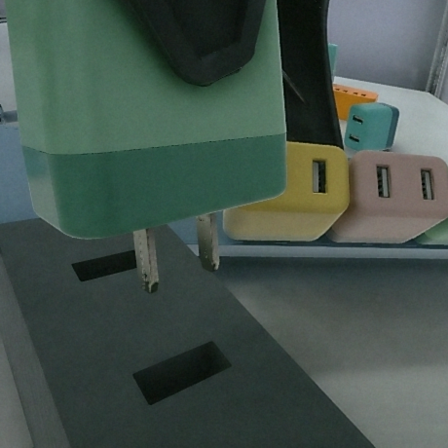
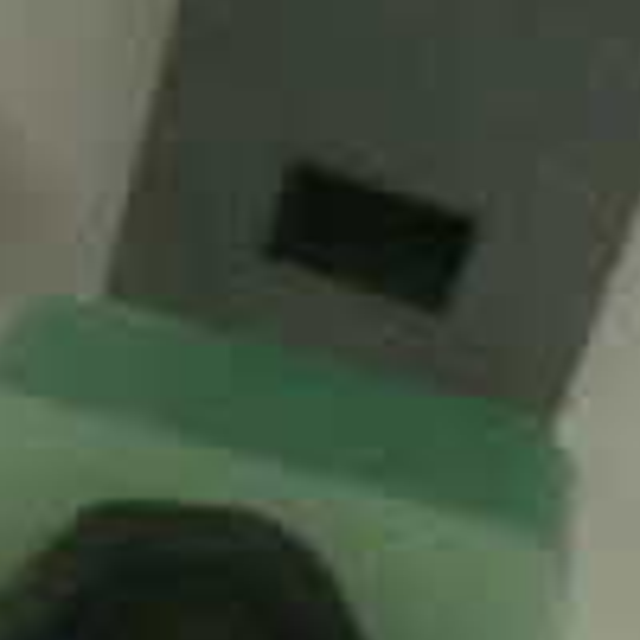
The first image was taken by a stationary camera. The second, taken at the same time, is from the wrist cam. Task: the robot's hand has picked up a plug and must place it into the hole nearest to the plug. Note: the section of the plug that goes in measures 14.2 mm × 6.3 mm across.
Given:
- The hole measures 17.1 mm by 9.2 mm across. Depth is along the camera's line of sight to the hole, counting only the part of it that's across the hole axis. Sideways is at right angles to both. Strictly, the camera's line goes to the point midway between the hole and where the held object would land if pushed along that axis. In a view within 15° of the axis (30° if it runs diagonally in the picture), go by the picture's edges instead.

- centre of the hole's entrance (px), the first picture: (184, 369)
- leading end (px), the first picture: (181, 279)
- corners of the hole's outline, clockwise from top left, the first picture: (131, 374), (212, 340), (232, 366), (149, 405)
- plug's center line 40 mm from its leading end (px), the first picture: (163, 82)
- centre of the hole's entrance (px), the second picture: (367, 237)
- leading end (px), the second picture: (302, 368)
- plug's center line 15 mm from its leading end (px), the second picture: (264, 484)
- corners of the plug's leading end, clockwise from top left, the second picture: (220, 316), (398, 364), (383, 418), (209, 371)
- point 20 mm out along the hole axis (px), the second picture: (337, 306)
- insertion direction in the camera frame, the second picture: [0.15, -0.37, 0.92]
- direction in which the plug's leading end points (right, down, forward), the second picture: [0.19, -0.59, 0.79]
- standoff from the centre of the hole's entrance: 1.8 cm
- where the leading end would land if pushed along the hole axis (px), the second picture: (332, 301)
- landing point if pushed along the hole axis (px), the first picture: (176, 348)

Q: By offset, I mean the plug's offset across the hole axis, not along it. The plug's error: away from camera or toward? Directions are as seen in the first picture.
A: Away from the camera.

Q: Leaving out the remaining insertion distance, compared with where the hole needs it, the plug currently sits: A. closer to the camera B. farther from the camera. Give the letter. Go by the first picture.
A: B

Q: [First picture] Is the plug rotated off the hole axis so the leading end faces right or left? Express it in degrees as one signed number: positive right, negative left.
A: 8

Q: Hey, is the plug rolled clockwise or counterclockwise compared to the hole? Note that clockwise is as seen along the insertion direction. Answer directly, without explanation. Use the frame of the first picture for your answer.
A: counterclockwise

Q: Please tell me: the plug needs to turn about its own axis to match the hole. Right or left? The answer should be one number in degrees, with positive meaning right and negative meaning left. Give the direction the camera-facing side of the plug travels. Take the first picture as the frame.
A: -3

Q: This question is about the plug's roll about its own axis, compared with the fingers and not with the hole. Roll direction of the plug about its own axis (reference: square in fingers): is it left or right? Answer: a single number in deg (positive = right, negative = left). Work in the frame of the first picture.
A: 9

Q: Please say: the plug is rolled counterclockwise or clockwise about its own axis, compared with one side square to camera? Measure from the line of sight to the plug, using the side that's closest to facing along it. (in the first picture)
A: counterclockwise

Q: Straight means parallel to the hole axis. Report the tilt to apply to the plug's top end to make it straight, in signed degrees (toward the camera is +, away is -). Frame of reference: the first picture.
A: +12°

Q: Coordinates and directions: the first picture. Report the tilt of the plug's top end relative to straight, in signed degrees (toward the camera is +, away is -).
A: -12°
